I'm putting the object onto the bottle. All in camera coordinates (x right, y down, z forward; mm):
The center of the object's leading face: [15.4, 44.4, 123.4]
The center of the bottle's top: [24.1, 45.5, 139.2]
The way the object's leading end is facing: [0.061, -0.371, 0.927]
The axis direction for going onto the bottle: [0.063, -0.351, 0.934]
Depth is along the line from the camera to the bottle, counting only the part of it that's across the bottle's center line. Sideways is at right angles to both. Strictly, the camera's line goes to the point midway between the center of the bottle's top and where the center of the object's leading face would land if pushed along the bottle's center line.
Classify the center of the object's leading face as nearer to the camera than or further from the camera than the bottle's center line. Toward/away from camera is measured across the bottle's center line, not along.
nearer
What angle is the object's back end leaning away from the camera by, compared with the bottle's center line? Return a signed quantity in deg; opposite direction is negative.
1
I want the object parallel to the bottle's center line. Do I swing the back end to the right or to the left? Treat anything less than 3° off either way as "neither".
neither
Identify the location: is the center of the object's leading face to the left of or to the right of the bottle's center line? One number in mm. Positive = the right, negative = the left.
-6.8
